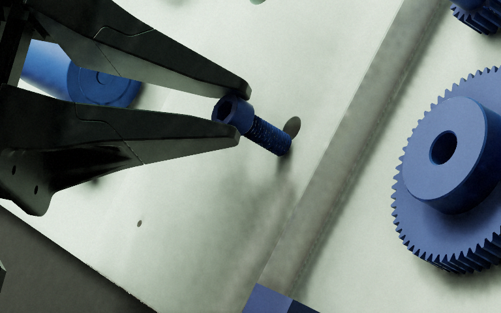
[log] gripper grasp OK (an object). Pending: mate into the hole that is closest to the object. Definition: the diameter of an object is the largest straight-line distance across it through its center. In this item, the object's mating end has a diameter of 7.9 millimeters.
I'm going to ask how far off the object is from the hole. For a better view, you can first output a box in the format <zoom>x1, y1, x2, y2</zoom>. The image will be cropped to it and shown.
<zoom>220, 80, 330, 190</zoom>
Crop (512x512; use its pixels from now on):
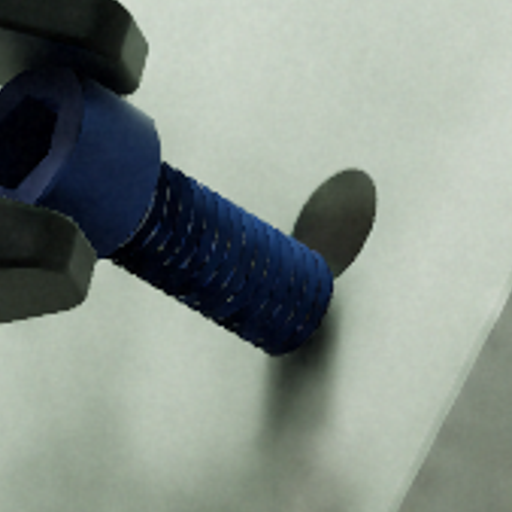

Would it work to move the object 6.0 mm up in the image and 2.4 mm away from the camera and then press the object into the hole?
No. Swing the object's tail end 3.6° away from the camera, pivoting on its leading end. Then make that move, and slide it straight in.
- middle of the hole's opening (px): (331, 227)
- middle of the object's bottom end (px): (297, 306)
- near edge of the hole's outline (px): (362, 244)
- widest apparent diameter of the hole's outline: 127 px
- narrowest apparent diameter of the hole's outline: 69 px
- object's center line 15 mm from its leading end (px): (149, 219)
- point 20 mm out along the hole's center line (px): (122, 111)
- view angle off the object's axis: 52.6°
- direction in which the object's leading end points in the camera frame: [0.70, 0.40, 0.60]
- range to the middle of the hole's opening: 61.4 cm
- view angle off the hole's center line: 56.3°
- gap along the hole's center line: 0.9 mm
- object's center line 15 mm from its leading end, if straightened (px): (140, 219)
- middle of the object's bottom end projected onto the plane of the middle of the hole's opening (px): (306, 311)
